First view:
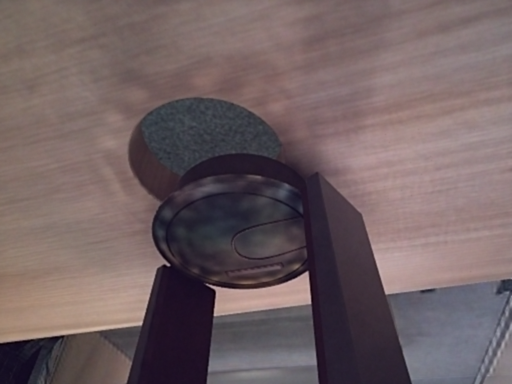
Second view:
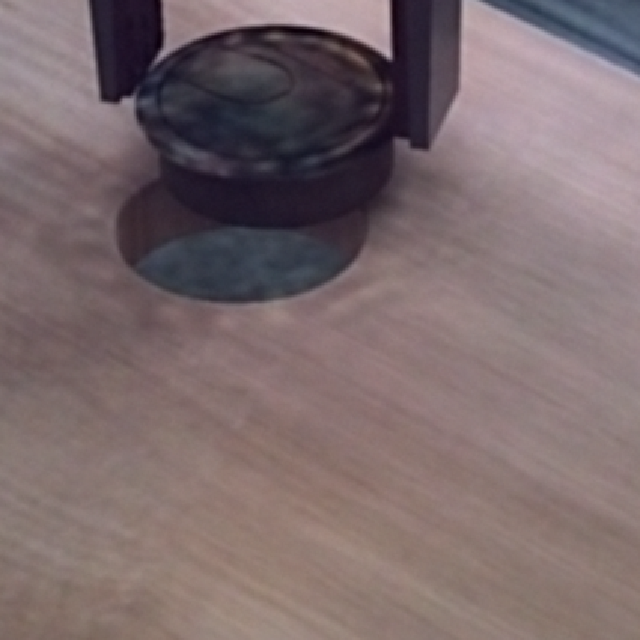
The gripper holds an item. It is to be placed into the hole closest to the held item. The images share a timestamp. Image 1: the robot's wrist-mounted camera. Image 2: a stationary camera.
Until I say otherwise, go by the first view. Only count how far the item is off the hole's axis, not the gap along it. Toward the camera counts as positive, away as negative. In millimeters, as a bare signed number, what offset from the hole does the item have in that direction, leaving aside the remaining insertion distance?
-11.9

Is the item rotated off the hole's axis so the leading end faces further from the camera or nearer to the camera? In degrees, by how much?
0.5 degrees further

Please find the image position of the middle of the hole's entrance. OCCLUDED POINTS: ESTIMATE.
(207, 166)

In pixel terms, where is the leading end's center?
(243, 206)

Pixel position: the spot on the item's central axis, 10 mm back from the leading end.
(241, 232)

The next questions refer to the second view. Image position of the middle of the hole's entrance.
(241, 228)

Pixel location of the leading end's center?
(276, 163)

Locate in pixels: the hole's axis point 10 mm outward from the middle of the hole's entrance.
(239, 181)

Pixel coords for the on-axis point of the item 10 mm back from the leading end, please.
(275, 116)

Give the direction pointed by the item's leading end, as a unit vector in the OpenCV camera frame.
[0.02, 0.82, 0.58]

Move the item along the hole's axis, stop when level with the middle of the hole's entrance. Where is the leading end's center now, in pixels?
(277, 177)

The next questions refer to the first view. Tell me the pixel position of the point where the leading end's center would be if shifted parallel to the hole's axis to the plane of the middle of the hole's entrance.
(243, 199)
